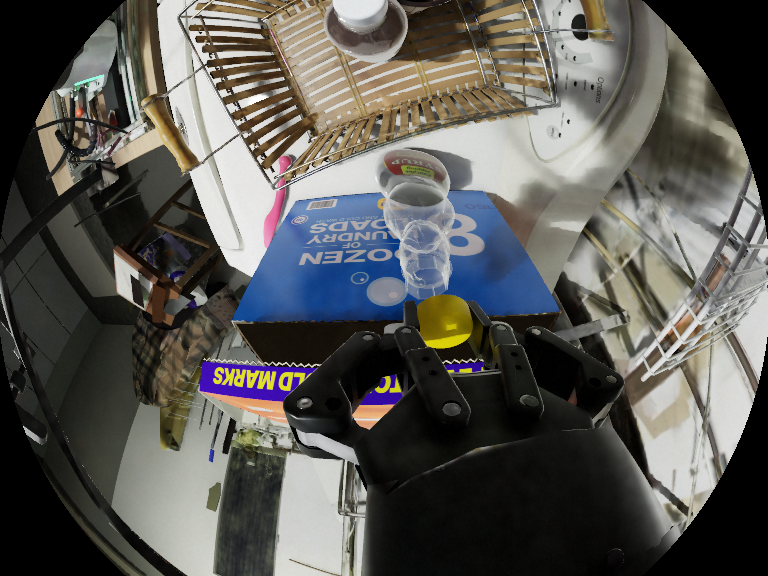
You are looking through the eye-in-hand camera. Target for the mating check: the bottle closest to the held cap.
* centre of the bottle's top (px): (427, 284)
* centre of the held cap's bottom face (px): (441, 313)
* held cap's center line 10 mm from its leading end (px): (443, 326)
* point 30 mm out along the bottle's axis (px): (431, 319)
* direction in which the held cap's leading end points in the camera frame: [0.01, -0.68, 0.73]
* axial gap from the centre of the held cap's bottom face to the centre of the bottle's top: 19.9 mm
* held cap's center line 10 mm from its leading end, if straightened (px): (443, 326)
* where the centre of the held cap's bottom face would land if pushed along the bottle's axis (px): (437, 291)

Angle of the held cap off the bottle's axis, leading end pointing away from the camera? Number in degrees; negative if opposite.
1

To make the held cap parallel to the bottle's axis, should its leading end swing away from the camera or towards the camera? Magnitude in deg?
1 degree towards

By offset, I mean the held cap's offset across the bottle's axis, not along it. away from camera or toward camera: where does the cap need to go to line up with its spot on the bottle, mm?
toward camera, 8.1 mm

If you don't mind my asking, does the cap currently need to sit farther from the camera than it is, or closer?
closer

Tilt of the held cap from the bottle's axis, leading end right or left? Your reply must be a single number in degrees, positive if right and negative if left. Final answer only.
-1

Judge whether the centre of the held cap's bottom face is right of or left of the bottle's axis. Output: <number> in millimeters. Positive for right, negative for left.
6.3

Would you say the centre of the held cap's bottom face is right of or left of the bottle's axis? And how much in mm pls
6.3 mm right
